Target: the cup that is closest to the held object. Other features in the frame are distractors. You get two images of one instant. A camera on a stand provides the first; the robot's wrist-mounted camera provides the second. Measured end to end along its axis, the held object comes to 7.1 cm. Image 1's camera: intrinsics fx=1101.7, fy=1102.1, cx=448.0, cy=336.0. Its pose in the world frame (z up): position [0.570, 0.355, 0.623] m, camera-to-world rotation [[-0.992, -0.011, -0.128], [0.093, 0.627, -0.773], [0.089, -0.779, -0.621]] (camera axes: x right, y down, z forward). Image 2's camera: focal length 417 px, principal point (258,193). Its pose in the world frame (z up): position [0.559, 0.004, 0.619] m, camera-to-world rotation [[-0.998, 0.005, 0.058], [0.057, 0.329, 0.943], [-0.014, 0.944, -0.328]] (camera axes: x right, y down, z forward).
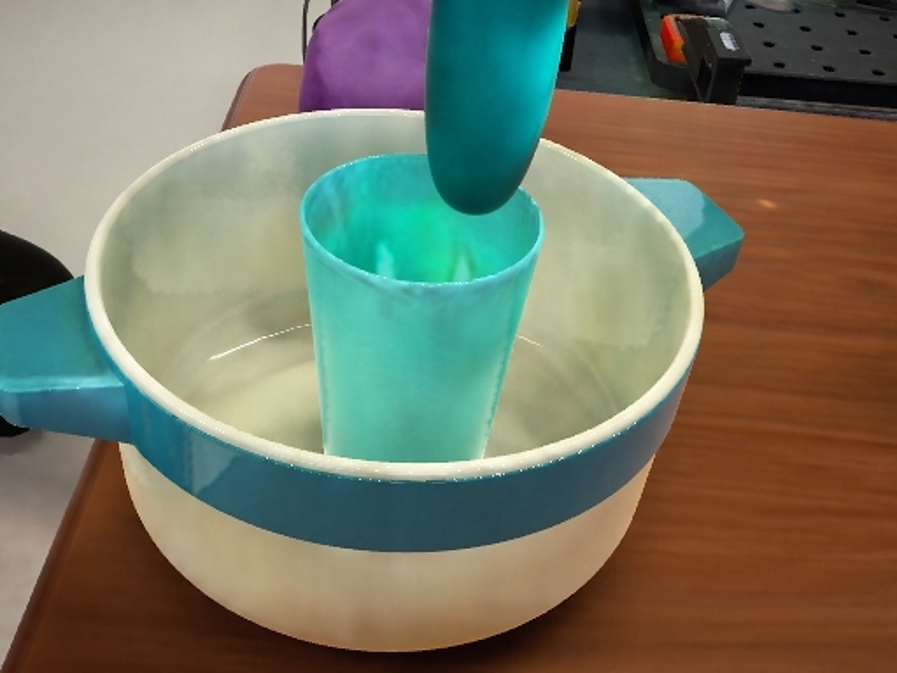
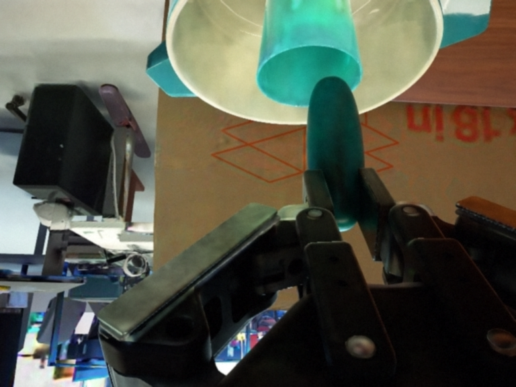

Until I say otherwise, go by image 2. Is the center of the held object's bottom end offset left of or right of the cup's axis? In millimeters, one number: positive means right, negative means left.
10

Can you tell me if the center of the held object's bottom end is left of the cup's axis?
No

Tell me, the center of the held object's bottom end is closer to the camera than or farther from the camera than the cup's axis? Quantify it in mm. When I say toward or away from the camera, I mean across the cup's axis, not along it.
0 mm

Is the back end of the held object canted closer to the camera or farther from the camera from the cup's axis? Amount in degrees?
Farther, 1°
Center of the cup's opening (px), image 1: (423,213)
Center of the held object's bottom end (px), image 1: (471,206)
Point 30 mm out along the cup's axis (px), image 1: (435,73)
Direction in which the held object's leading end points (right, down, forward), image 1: [-0.10, 0.77, 0.63]
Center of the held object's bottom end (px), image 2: (330,80)
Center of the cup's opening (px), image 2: (308,79)
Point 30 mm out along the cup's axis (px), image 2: (310,137)
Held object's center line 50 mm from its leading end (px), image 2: (336,182)
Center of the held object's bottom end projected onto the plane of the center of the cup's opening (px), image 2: (330,77)
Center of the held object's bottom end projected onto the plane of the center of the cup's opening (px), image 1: (470,212)

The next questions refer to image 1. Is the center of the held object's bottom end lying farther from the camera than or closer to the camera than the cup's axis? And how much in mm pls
Farther, 3 mm

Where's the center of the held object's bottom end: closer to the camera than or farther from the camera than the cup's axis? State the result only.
Farther
